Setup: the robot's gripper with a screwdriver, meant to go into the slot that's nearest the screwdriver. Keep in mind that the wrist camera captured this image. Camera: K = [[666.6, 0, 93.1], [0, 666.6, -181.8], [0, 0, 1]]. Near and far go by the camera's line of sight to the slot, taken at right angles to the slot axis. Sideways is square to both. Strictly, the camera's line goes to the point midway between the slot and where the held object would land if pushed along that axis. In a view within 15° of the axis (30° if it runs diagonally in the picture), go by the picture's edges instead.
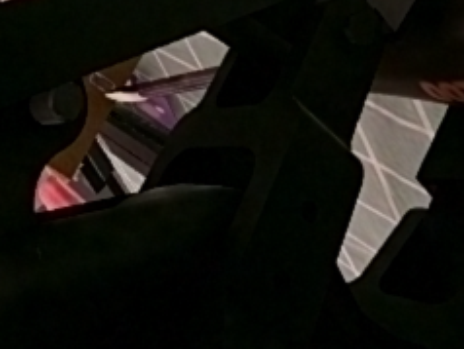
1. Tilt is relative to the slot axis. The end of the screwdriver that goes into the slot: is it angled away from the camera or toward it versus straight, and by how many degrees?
Away from the camera, 15°
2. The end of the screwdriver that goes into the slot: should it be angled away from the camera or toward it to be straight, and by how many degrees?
Toward the camera, 15°
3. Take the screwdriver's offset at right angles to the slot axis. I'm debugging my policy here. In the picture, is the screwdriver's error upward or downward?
Downward
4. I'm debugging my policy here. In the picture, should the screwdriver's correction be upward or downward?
Upward
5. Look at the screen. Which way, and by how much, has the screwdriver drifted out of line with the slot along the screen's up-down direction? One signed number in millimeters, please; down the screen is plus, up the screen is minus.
+3 mm
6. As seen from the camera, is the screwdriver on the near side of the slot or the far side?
far
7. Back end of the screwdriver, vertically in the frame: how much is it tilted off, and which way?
17°, up
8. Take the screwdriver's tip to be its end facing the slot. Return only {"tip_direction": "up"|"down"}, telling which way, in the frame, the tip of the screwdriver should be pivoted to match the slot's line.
{"tip_direction": "up"}
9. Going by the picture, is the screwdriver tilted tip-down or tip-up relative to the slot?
tip-down
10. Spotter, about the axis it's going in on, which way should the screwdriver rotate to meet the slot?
Clockwise
